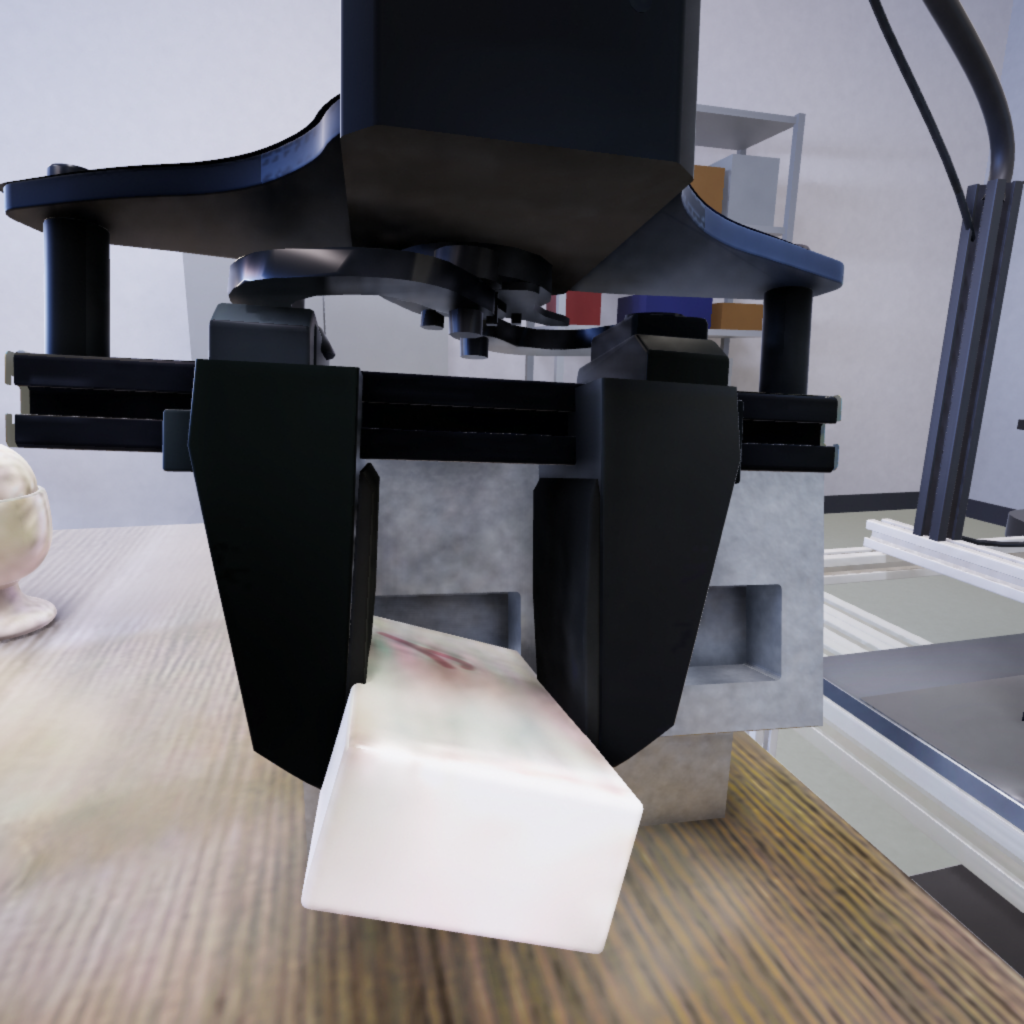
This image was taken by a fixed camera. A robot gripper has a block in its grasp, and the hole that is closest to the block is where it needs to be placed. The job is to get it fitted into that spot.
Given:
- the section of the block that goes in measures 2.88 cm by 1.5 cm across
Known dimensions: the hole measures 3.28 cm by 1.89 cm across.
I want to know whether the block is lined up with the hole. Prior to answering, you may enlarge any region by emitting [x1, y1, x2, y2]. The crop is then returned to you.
[180, 590, 580, 990]
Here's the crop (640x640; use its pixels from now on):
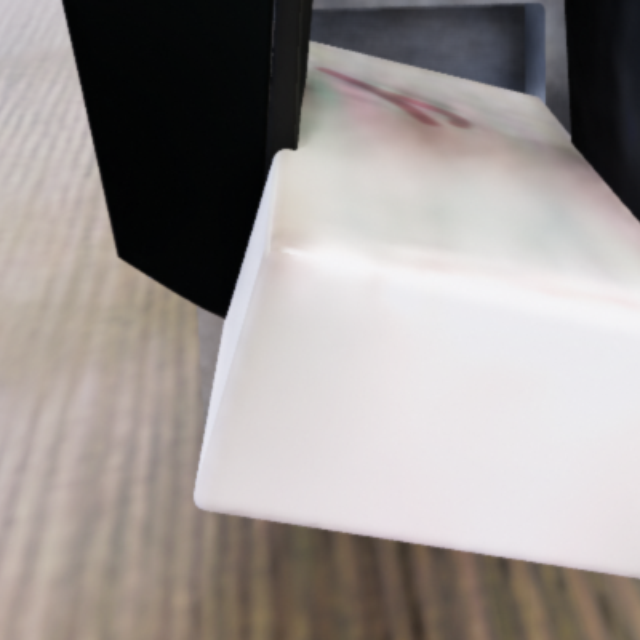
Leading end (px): (400,131)
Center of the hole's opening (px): (401,91)
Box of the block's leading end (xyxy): [250, 34, 542, 225]
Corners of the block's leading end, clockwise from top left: (289,34), (542,96), (505,225), (250,168)
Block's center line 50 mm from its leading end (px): (457,347)
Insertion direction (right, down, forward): [-0.18, -0.02, 0.98]
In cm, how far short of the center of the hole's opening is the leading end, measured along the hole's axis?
Hard to tell from nearly end-on: probably 0 to 1.2 cm. A side view would help.
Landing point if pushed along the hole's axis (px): (399,127)
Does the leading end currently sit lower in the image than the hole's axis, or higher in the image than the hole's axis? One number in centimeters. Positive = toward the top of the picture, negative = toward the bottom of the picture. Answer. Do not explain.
-0.4
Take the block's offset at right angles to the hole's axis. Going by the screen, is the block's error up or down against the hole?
The error is down on the screen.
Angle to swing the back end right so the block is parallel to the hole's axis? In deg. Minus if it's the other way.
-1.0
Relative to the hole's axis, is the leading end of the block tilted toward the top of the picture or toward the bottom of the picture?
Up
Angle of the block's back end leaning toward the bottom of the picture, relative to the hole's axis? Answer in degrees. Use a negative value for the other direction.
+1.7
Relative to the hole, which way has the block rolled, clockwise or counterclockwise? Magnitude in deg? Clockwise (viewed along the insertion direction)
Clockwise, 16.3°
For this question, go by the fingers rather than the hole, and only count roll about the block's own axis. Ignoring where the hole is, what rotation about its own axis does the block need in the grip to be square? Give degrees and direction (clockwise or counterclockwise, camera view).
14.7° counterclockwise
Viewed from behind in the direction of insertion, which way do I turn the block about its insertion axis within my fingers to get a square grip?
Anticlockwise
